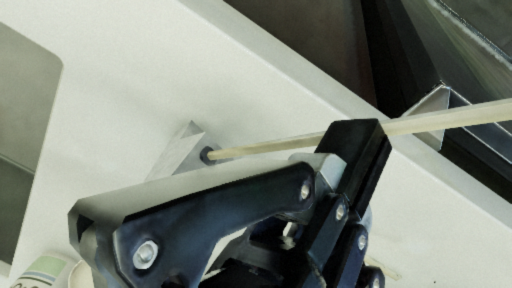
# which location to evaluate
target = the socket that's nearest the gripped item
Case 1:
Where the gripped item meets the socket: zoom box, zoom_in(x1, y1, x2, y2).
zoom_in(150, 100, 250, 200)
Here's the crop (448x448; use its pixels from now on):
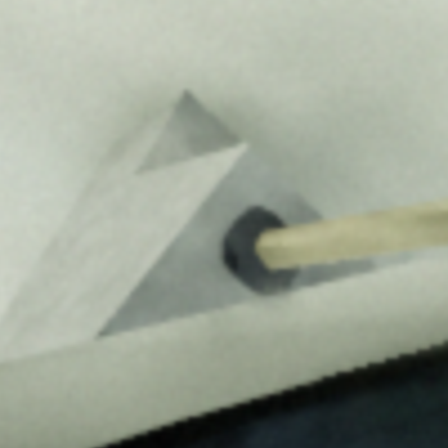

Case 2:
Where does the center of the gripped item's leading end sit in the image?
x=270, y=250

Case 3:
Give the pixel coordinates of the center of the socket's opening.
x=263, y=251

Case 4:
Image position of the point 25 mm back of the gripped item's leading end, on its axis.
x=414, y=228

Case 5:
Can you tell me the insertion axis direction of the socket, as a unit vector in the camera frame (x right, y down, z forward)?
[-0.55, 0.09, 0.83]

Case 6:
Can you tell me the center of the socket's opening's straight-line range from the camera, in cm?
20.5 cm

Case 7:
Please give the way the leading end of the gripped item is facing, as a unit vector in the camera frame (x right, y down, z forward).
[-0.76, 0.13, 0.63]

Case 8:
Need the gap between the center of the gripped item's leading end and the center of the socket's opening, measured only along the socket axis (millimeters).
2 mm

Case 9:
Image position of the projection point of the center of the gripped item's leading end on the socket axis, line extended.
x=271, y=250

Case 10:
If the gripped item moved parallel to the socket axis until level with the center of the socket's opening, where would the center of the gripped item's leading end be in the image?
x=262, y=251

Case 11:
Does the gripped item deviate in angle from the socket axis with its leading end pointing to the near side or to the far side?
near side

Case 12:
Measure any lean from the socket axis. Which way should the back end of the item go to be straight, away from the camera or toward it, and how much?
Toward the camera, 17 degrees.

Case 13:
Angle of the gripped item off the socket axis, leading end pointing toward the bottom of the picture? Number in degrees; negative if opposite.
0

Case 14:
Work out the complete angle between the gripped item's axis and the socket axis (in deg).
17°
